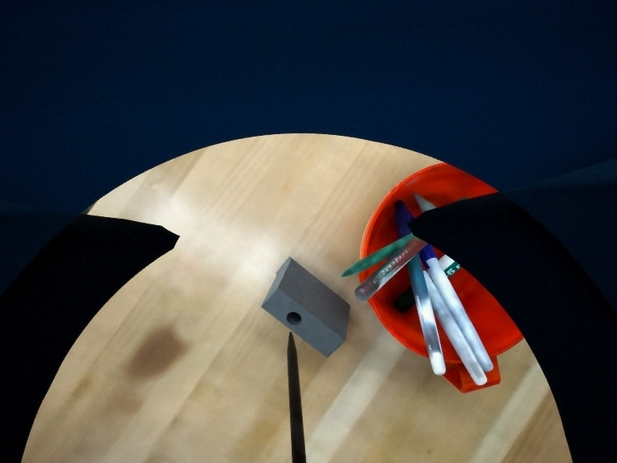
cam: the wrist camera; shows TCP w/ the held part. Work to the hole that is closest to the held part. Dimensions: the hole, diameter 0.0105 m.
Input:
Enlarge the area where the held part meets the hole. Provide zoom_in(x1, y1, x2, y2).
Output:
zoom_in(230, 280, 330, 380)
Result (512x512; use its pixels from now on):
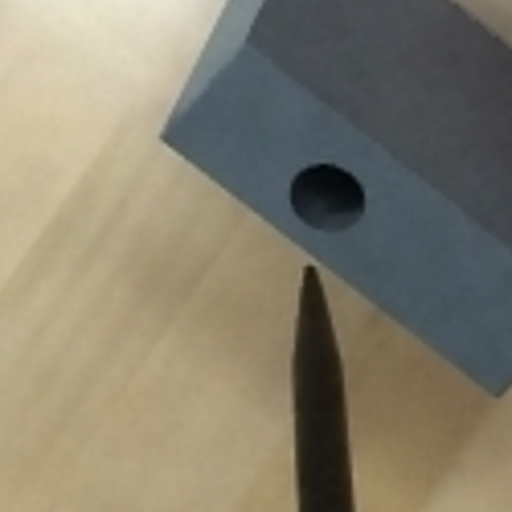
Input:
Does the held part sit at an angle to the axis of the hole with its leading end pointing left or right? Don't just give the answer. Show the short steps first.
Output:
Leading end at (310, 269)
30 mm back along its center line: (320, 419)
If it were straight, that would be at (259, 419)
The difference has a component of 57.9 px right
At about 8.86 px/mm, that's 57.9 / 8.86 = 6.5 mm
Its tail end leans asin(6.5 / 30) = 13° that way, so its leading end points left
So: left
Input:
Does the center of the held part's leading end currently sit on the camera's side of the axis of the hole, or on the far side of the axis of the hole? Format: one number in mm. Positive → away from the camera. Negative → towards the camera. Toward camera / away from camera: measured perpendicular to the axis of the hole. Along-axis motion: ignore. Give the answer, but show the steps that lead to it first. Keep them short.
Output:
Leading end at (310, 269), hole at (327, 198)
Gap along the axis ≈ 21.3 mm
Pushed straight in, it lands at (341, 180)
Its miss has a component of 21.2 px towards the camera
Scale that way ≈ 6.32 px/mm
Offset = 21.2 / 6.32 = 3.4 mm
So: -3.4
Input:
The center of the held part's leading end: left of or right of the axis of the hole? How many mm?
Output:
1.0 mm right
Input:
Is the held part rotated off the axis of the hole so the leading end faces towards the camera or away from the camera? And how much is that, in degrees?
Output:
4° away
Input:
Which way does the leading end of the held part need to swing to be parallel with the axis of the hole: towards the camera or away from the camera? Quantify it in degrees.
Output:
4° towards
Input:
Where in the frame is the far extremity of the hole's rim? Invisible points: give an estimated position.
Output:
(316, 229)
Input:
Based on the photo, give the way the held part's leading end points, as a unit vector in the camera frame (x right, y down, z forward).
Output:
[-0.08, -0.35, 0.93]
